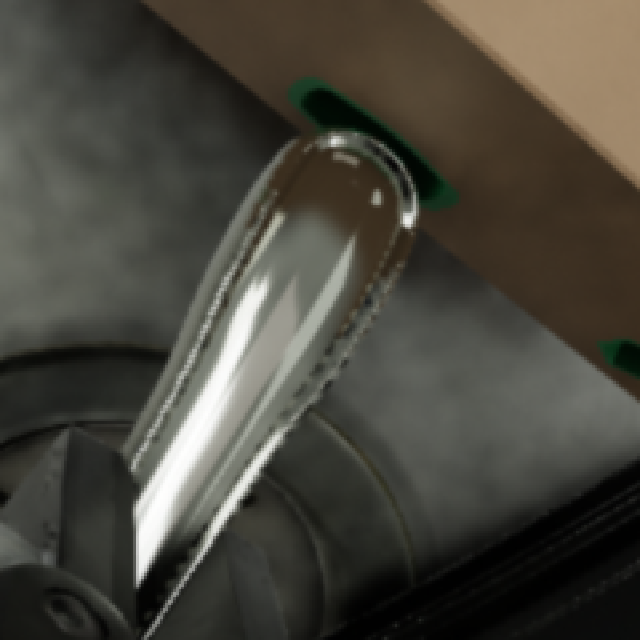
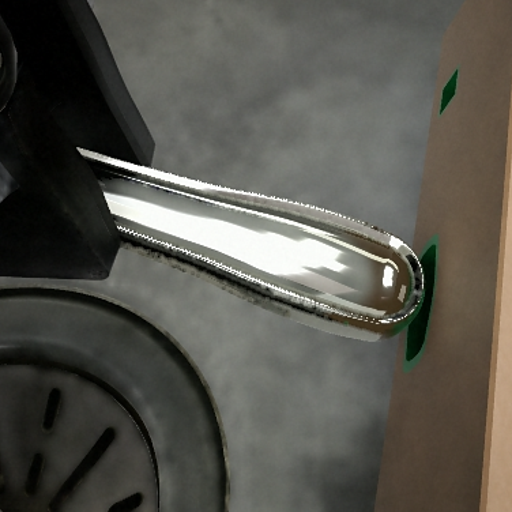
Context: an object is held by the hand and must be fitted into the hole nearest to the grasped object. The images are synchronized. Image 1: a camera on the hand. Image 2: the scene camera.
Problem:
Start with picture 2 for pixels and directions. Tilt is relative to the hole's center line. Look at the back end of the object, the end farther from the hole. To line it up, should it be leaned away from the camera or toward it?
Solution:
Away
